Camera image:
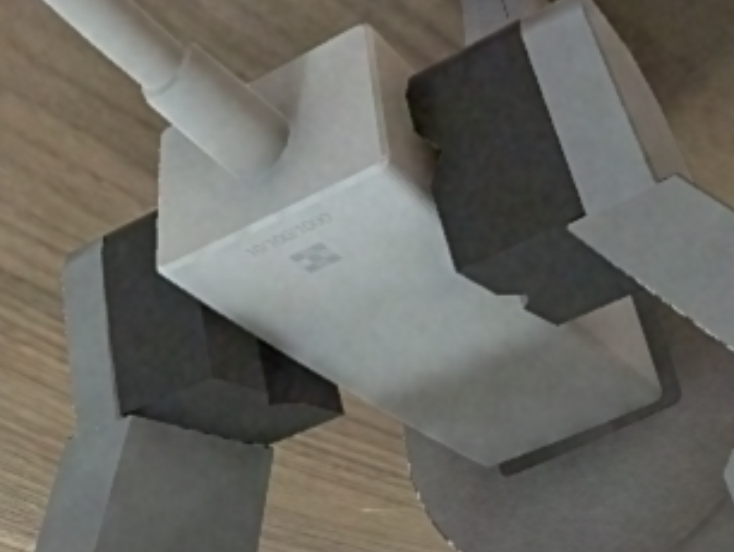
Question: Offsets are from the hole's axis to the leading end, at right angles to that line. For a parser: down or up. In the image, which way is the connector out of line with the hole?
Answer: down

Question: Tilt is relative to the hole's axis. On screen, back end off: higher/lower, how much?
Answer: Higher, 3.1°

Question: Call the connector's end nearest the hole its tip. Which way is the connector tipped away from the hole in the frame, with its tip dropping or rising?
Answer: dropping

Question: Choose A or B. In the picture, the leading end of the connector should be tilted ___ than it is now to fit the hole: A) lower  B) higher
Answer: B

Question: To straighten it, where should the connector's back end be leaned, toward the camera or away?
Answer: It should be leaned away from the camera.

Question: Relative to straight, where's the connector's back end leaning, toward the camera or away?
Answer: It's leaning toward the camera.

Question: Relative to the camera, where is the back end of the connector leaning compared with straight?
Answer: Toward the camera
